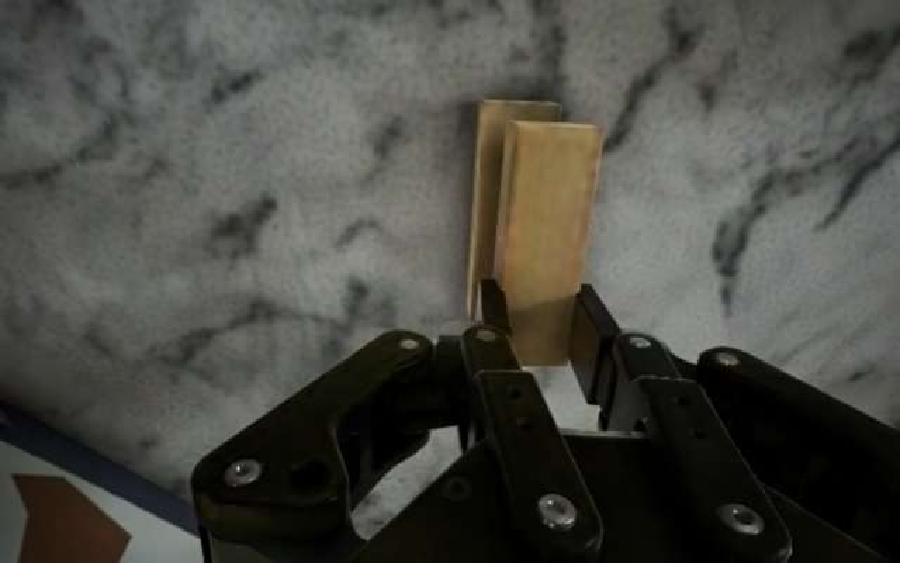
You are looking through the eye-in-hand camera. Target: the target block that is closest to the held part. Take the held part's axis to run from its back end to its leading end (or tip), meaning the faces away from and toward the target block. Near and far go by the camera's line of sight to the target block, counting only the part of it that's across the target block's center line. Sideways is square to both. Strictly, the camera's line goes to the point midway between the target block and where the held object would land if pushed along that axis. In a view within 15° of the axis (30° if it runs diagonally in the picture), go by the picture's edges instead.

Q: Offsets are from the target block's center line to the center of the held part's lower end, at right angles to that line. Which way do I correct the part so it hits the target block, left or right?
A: left

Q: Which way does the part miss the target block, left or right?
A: right

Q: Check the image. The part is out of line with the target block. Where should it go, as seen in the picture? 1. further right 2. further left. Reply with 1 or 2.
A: 2

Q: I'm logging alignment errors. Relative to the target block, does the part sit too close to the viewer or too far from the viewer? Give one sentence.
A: It sits too far from the viewer.

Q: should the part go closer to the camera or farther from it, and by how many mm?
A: closer to the camera, 7 mm

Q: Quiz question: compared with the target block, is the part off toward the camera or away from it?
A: Away from it

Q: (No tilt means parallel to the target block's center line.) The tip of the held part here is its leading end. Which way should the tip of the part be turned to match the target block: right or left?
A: Right

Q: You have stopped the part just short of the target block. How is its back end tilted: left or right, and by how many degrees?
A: Right, 3°

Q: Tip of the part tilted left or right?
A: Left
